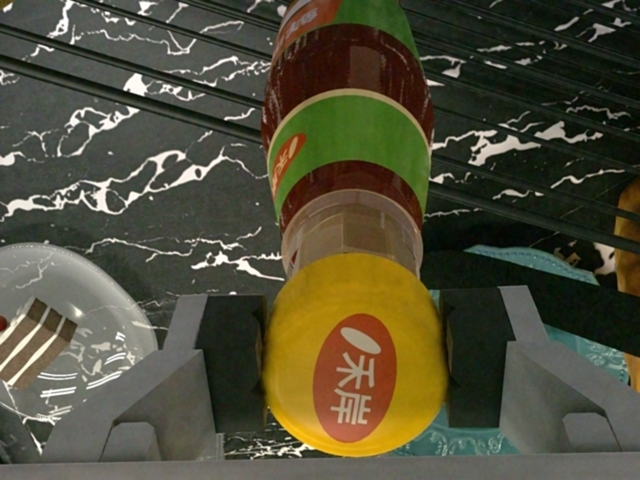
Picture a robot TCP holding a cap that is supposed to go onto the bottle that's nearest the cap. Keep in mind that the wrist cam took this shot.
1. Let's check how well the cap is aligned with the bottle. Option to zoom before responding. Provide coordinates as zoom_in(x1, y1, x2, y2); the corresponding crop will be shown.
zoom_in(180, 140, 450, 410)
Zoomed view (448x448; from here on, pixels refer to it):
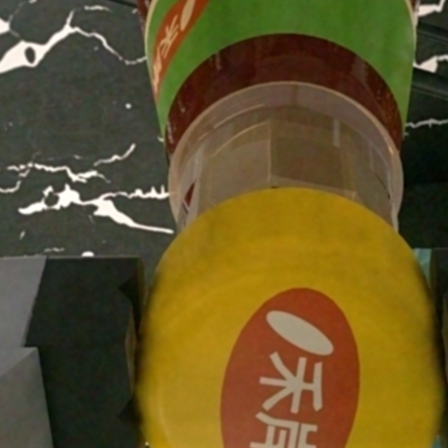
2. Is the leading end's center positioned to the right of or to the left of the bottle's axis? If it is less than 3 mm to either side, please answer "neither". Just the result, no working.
neither
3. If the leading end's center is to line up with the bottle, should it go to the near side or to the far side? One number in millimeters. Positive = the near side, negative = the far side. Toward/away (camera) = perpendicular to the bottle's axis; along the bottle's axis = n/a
-2.0
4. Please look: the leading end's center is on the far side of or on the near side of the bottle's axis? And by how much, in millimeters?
near side, 2.0 mm
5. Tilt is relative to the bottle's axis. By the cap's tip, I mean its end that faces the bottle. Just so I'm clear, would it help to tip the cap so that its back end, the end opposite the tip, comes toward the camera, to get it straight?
No
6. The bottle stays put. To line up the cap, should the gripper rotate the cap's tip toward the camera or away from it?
Rotate the tip 12° toward the camera.
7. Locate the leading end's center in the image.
x=288, y=321
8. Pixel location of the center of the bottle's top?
x=288, y=268
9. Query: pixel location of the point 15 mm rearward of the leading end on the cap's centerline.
x=289, y=388
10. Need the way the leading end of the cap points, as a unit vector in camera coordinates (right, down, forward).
[0.03, -0.31, 0.95]
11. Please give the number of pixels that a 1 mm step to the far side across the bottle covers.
7.0
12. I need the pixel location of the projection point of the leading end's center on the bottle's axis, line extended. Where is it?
x=290, y=336
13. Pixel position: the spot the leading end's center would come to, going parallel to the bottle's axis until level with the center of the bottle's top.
x=286, y=254
